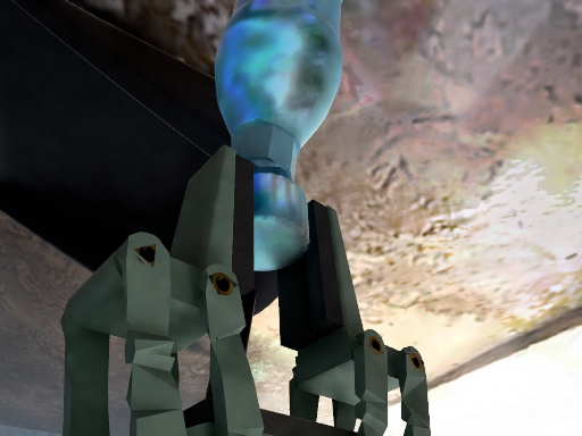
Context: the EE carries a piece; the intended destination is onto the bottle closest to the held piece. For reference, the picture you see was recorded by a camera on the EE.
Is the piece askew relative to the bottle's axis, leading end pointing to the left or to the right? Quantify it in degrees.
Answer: 6.9° left
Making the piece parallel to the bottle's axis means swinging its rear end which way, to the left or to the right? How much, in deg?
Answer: 6.9° left
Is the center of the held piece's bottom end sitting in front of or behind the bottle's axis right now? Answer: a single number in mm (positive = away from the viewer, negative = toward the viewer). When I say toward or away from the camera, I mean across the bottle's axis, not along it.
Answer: -2.7
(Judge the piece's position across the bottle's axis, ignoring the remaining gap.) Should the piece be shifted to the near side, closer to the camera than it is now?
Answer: No
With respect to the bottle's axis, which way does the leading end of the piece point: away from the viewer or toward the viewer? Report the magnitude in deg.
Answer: 6.5° away
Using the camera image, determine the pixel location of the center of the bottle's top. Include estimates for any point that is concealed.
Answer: (259, 179)
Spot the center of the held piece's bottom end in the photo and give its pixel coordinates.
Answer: (262, 203)
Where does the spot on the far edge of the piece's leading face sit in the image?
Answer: (258, 230)
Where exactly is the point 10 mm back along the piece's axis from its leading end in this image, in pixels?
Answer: (263, 224)
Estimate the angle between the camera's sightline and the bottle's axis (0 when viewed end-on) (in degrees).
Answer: 51.3
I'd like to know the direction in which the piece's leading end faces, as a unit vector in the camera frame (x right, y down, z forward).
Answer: [-0.04, -0.76, 0.64]
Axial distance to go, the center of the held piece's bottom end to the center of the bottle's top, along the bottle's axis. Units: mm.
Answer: 13.0 mm
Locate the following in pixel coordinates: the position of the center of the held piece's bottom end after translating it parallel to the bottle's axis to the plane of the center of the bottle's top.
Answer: (267, 175)
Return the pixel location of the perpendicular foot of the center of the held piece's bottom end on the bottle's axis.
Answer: (254, 206)
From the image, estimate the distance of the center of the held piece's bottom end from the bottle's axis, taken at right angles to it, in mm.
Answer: 3.8
